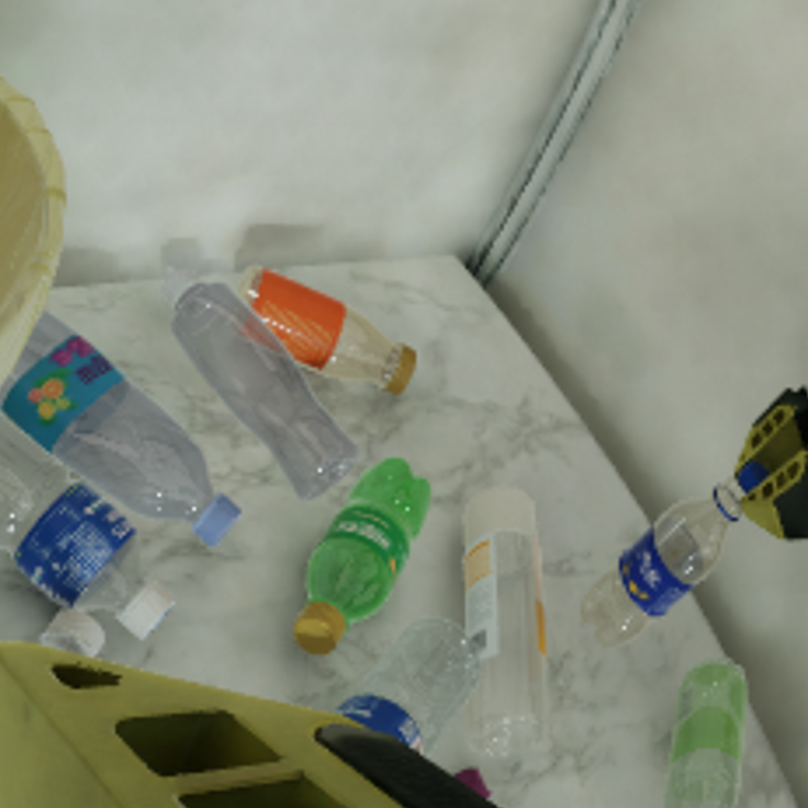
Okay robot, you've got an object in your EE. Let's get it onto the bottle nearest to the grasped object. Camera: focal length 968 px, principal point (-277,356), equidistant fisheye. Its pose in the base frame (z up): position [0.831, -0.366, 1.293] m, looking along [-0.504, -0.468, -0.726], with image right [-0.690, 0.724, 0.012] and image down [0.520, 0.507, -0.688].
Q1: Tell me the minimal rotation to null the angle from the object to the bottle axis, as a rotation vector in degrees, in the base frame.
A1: [0, 1, 0]

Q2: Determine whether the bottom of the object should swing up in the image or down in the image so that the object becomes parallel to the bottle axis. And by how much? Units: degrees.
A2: 0°

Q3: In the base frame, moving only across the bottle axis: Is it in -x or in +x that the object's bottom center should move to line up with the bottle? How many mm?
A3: Can't tell exactly from this view: somewhere between 7.0 mm -x and 8.0 mm +x. I'd look again from closer, or from another side.

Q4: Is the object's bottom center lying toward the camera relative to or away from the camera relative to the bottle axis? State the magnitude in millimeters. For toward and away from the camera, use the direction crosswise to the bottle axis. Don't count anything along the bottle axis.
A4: Unclear from this view: somewhere between 19.0 mm toward and 5.0 mm away. A closer look or another angle would help.

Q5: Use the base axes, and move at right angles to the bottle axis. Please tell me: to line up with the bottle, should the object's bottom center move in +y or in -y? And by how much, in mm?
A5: Can't tell exactly from this view: somewhere between 15.0 mm -y and 3.0 mm -y. I'd look again from closer, or from another side.

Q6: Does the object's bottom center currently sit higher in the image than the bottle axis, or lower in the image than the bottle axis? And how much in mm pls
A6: Unclear from this view: probably between 2.0 mm higher and 9.0 mm lower. I'd look again from closer, or from another side.

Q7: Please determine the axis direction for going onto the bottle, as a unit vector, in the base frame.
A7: [0.00, 0.00, -1.00]

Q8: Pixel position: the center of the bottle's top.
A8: (739,490)

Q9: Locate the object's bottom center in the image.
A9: (751,488)

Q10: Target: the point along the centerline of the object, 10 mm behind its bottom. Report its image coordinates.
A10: (760,478)

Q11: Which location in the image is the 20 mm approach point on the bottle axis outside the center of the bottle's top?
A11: (757,471)

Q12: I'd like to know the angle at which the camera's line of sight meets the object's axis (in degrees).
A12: 66°

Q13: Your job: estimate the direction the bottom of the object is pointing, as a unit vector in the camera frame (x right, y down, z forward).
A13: [-0.02, 0.69, 0.72]

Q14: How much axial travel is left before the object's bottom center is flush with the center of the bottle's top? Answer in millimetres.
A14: Can't tell exactly from this far: roughly 0 to 18 mm. A closer look would help.

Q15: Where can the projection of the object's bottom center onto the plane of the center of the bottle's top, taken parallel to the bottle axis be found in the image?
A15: (744,495)
